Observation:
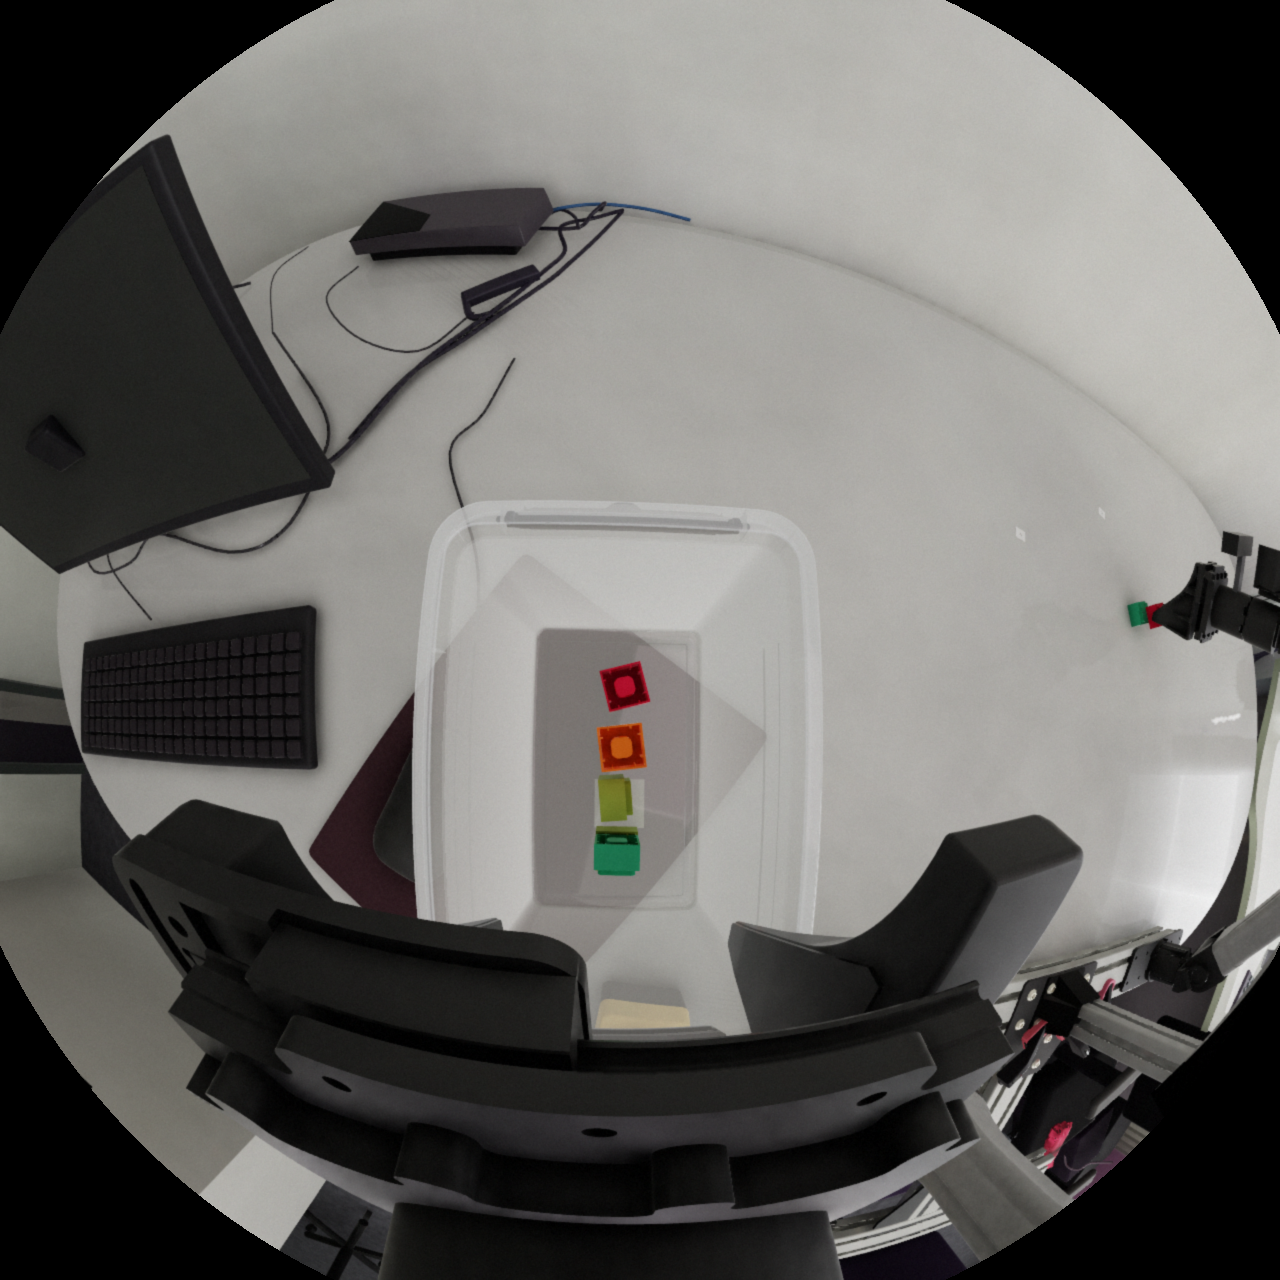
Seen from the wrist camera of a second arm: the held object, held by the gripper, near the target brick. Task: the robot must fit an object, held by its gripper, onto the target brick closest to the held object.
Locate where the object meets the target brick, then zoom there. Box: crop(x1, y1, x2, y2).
crop(1110, 590, 1210, 690)
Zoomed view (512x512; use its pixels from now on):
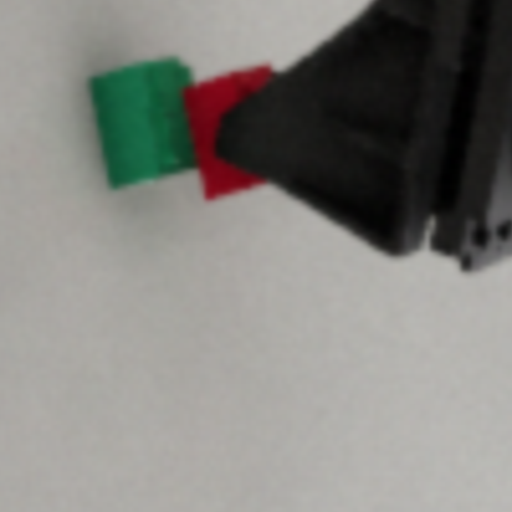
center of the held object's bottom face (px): (214, 139)
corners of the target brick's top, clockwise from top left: (155, 67), (190, 61), (209, 155), (174, 163)
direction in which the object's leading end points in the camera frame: [-0.04, 0.19, 0.98]
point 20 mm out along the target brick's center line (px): (235, 96)
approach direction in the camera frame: [-0.05, 0.17, 0.98]
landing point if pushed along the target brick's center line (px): (210, 140)
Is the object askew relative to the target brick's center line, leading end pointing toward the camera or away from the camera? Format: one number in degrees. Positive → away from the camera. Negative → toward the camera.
0
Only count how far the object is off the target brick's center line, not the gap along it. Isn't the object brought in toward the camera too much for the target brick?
No
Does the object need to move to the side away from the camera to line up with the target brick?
No
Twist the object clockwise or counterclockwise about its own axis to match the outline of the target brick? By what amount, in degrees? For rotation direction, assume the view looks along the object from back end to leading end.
1 deg clockwise
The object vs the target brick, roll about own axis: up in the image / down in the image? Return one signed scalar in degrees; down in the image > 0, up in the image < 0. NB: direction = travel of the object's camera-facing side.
1
